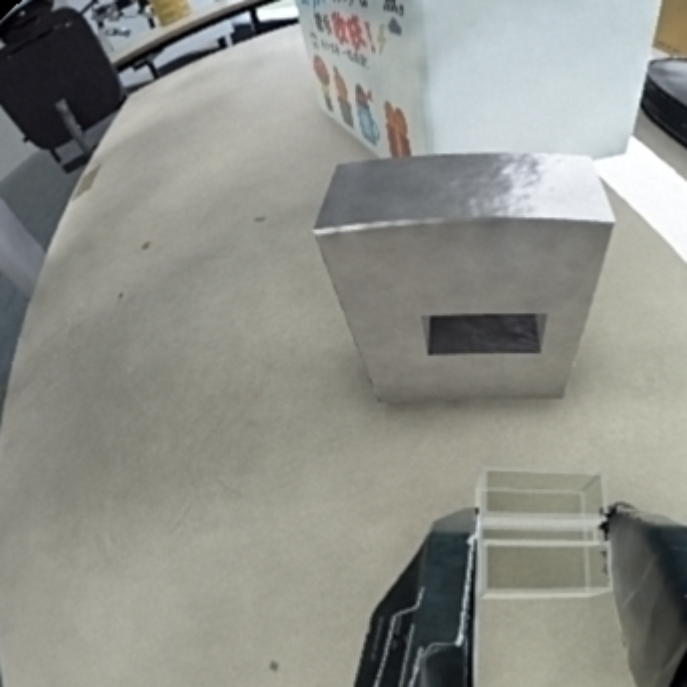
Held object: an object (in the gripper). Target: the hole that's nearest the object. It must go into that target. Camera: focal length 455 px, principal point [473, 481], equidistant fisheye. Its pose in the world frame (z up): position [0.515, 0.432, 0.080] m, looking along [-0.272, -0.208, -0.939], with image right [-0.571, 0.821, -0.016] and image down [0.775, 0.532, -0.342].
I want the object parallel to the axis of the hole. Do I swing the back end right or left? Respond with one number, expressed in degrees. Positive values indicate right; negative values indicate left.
1
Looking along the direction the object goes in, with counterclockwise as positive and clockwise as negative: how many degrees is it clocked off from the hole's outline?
-6°
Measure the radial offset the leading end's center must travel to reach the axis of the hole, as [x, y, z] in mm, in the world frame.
[7.0, -9.8, 10.8]
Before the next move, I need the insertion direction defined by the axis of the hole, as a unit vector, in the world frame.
[-0.81, -0.58, 0.00]
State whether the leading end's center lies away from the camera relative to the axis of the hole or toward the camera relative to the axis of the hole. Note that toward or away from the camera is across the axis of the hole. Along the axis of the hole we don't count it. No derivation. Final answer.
away
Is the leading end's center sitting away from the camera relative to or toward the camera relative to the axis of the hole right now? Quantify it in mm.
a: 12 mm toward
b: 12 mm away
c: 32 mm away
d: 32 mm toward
b
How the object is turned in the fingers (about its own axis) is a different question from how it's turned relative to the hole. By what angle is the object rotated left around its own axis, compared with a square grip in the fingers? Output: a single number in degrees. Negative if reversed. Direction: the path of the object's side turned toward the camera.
-6
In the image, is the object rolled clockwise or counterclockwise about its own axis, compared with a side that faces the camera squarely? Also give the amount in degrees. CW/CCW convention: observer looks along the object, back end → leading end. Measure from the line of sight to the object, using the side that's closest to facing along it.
14° clockwise
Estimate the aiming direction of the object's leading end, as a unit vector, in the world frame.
[-0.82, -0.57, 0.02]
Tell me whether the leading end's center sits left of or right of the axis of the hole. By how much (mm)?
11 mm right
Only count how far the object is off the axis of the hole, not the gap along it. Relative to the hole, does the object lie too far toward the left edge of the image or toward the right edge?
It lies too far toward the right edge.
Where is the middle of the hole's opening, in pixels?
[484, 334]
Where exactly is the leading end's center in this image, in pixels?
[537, 479]
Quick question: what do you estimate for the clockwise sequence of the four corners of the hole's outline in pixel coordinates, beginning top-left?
[420, 315], [547, 313], [540, 353], [427, 355]
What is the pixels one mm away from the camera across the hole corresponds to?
2.4
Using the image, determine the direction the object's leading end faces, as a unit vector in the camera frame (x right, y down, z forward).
[0.00, -0.95, 0.32]
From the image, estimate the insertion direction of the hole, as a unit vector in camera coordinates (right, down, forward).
[-0.01, -0.94, 0.34]
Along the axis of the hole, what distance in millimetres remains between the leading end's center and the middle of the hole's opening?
35 mm
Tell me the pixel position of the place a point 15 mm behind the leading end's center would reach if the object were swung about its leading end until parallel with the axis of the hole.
[541, 540]
